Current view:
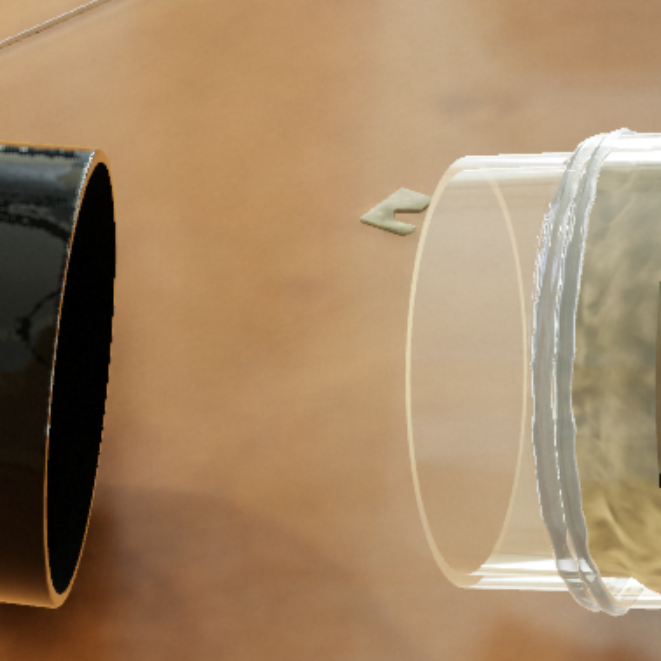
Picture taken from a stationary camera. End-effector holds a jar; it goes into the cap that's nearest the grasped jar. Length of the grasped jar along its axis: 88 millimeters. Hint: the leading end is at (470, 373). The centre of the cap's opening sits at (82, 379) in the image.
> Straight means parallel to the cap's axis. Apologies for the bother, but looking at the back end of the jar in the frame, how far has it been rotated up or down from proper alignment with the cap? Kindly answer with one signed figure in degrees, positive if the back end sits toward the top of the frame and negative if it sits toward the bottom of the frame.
+5°

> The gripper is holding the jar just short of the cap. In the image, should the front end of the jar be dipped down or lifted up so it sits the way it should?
up

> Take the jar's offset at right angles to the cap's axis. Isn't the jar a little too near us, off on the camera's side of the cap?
Yes

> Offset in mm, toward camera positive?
2.5 mm

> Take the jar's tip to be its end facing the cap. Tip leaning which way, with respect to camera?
Away from the camera.

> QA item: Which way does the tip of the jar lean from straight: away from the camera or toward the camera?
The tip leans 17° away from the camera.
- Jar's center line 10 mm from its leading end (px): (577, 372)
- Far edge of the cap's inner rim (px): (107, 380)
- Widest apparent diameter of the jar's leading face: 430 px
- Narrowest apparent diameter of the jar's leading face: 121 px
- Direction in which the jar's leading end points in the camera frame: [-0.90, -0.03, 0.44]
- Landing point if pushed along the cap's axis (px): (83, 337)
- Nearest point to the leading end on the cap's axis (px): (465, 416)
